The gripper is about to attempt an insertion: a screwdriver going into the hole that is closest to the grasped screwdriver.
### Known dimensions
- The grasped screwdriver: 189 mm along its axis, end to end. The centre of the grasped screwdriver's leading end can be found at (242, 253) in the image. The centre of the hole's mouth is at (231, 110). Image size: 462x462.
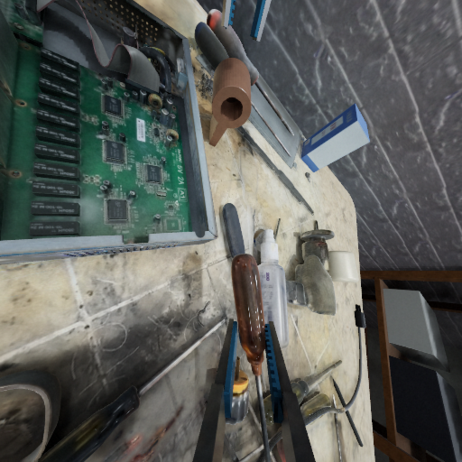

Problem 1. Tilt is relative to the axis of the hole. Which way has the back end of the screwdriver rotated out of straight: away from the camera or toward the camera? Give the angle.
Away from the camera, 3°
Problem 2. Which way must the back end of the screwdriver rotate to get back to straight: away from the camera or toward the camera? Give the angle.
Toward the camera, 3°
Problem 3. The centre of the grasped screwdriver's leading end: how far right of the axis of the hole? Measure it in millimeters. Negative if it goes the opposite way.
+11.6
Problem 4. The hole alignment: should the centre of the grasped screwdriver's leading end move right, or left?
left
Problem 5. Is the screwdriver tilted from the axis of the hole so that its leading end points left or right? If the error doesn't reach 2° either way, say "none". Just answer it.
left
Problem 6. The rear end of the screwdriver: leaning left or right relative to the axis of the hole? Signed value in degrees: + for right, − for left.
+7
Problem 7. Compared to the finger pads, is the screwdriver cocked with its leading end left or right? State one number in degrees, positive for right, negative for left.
-7
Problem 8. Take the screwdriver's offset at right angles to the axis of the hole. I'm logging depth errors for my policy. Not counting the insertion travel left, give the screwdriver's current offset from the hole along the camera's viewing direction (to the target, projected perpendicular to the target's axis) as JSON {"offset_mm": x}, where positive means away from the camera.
{"offset_mm": -4.0}
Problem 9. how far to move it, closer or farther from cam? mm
farther, 4.0 mm
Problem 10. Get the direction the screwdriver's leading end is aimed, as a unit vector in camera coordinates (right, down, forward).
[-0.11, -0.97, 0.23]
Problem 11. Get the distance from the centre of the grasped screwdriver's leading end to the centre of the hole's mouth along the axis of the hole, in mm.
183.5
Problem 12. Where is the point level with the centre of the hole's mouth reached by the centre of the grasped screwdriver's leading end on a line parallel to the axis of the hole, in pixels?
(240, 106)
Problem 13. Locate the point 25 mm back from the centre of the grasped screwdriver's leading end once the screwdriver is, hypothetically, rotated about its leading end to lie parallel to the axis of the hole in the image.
(242, 282)
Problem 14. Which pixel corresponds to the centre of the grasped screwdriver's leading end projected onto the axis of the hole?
(229, 254)
